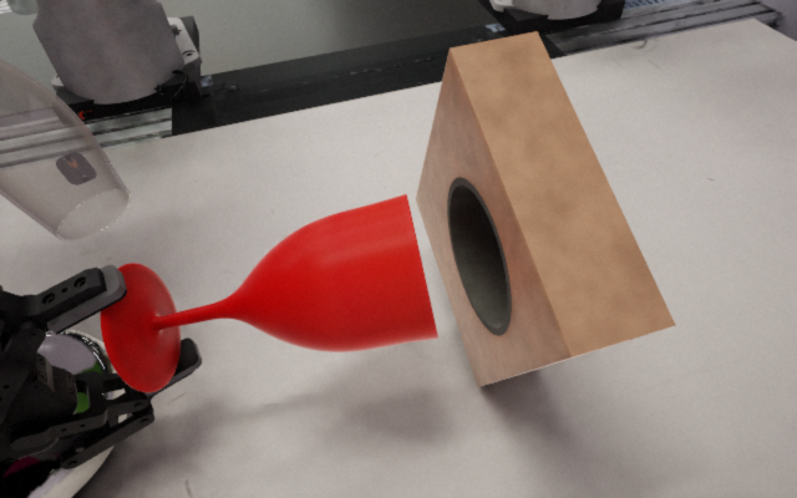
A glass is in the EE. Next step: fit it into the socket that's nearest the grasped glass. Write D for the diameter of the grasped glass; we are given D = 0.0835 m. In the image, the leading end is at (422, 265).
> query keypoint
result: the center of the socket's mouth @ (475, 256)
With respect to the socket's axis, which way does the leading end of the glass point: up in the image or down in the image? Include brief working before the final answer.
Leading end at (422, 265)
50 mm back along its center line: (337, 284)
If it were straight, that would be at (337, 288)
The difference has a component of 3.5 px up in the image
At about 1.77 px/mm, that's 3.5 / 1.77 = 2.0 mm
Its rear end leans asin(2.0 / 50) = 2° that way, so its leading end points down in the image
Final answer: down

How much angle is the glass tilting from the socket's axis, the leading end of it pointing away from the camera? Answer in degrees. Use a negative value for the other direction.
-11

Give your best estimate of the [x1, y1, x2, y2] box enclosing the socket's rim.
[449, 185, 507, 327]

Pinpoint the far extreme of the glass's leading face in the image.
(422, 266)

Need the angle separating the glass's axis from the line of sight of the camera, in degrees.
90°

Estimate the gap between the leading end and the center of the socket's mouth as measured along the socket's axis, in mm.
32.1 mm

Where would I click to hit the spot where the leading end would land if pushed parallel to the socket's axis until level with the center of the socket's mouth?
(475, 251)
